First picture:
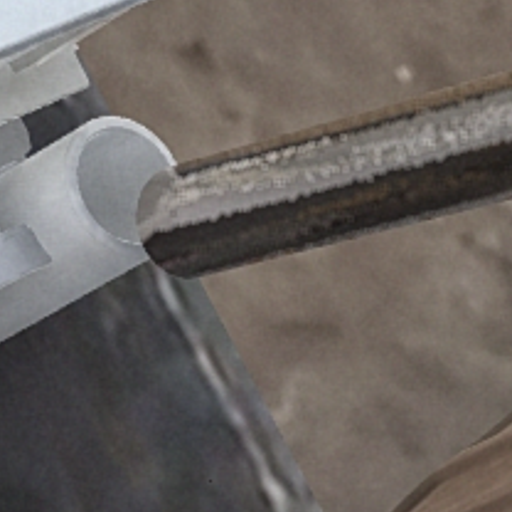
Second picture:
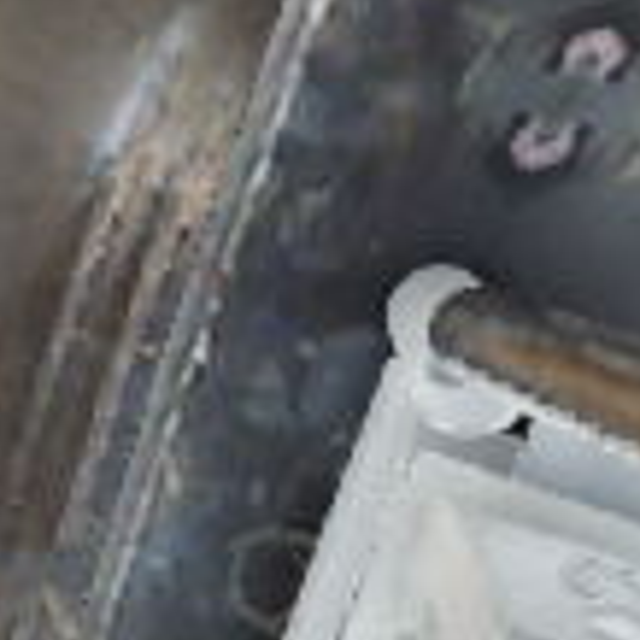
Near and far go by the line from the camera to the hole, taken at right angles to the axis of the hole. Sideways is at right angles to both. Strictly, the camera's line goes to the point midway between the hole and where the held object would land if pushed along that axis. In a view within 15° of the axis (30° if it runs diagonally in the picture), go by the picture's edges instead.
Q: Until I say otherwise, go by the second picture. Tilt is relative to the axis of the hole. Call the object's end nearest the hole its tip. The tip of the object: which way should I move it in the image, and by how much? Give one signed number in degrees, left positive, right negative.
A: -10°
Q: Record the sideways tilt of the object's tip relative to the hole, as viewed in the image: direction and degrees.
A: Left, 10°
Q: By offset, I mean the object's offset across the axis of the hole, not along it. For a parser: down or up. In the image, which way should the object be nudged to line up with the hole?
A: down
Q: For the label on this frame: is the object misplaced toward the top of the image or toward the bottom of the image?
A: Top
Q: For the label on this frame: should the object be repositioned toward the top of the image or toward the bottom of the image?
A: Bottom
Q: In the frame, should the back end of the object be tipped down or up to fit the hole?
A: down
